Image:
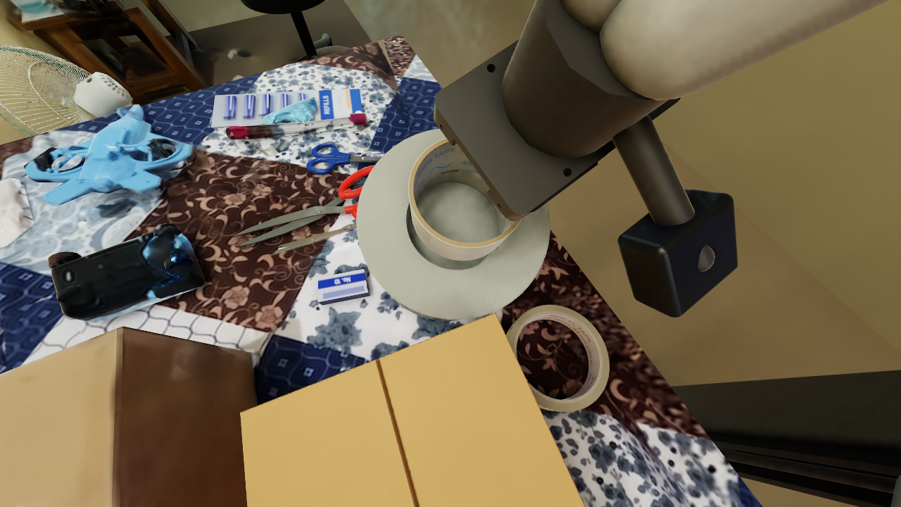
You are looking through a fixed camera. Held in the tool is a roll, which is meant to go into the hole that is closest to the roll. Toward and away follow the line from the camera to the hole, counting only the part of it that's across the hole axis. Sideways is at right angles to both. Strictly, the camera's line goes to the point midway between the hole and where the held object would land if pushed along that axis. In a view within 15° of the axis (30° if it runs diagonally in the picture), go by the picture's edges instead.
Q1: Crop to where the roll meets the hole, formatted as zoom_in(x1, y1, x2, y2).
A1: zoom_in(350, 100, 580, 330)
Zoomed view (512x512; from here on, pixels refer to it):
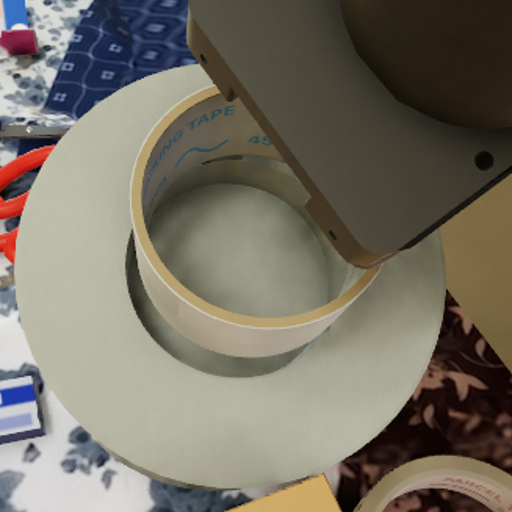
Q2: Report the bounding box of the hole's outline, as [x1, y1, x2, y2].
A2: [125, 160, 345, 377]
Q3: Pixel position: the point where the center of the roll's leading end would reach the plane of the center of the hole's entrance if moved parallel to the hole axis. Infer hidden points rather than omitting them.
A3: [246, 252]
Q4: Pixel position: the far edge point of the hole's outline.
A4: [288, 174]
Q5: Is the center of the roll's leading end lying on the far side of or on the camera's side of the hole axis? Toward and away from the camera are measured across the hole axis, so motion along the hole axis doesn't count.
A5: far side
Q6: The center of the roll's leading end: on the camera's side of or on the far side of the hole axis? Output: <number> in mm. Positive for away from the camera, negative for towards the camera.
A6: 7
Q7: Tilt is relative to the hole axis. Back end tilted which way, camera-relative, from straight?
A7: Away from the camera.
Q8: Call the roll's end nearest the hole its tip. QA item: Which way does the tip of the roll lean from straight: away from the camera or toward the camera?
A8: The tip leans 4° toward the camera.
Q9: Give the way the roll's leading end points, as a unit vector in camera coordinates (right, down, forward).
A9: [-0.08, 0.21, 0.97]
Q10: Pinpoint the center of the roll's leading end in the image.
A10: [248, 248]
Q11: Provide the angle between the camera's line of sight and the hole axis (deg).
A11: 15 deg
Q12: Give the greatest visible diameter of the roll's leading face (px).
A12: 222 px
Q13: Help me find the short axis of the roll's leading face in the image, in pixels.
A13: 208 px
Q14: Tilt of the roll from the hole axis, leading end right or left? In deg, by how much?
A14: right, 4 deg
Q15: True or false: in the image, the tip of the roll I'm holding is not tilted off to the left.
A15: True
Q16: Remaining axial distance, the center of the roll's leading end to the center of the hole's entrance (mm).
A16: Unclear when looking along the axis: roughly 0 to 12 mm. A side view would help.
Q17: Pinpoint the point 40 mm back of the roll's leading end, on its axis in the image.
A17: [263, 204]
